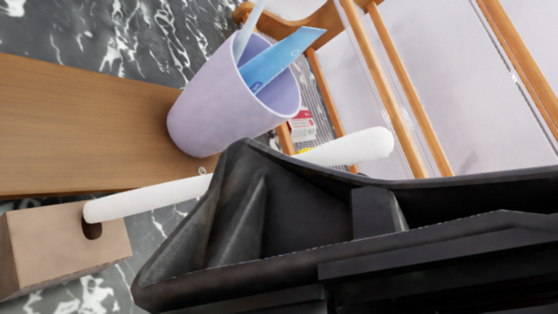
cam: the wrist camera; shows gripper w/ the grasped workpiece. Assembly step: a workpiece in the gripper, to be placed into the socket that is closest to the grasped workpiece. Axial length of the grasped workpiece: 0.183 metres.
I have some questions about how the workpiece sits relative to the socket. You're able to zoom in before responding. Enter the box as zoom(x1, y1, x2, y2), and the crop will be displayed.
zoom(50, 140, 160, 250)
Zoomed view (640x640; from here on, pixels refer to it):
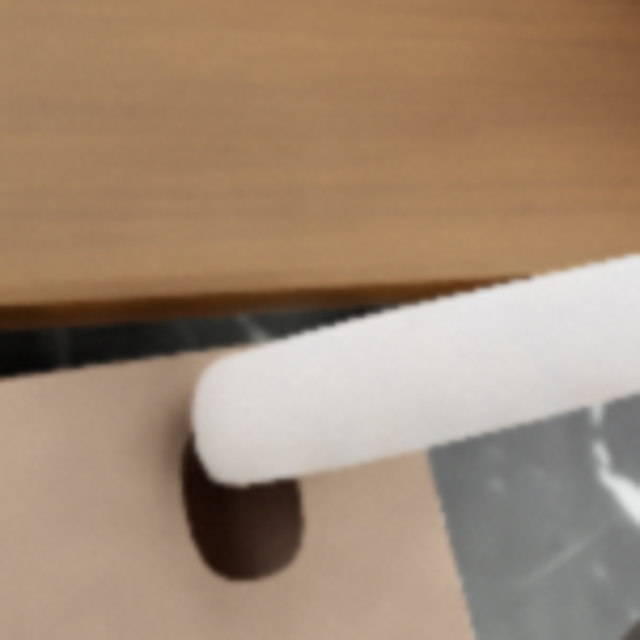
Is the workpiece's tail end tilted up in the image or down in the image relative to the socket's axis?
Down
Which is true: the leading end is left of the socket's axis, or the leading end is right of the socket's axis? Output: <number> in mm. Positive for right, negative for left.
-6.1
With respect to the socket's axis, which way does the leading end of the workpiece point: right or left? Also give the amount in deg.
Left, 14°
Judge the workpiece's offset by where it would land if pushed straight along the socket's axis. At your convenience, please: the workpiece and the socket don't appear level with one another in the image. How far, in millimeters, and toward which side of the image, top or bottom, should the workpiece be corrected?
Toward the bottom, 5.1 mm
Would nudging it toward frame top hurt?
Yes
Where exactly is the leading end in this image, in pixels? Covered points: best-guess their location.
[205, 428]
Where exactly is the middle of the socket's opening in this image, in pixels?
[243, 496]
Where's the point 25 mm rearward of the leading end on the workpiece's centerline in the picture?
[360, 390]
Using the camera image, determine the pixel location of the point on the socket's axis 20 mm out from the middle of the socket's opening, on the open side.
[327, 438]
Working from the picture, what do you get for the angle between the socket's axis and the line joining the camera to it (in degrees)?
26°
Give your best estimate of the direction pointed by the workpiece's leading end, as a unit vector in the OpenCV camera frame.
[-0.87, 0.22, 0.45]
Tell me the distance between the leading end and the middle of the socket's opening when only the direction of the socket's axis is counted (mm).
1.6 mm
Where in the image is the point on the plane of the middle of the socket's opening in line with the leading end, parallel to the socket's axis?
[199, 433]
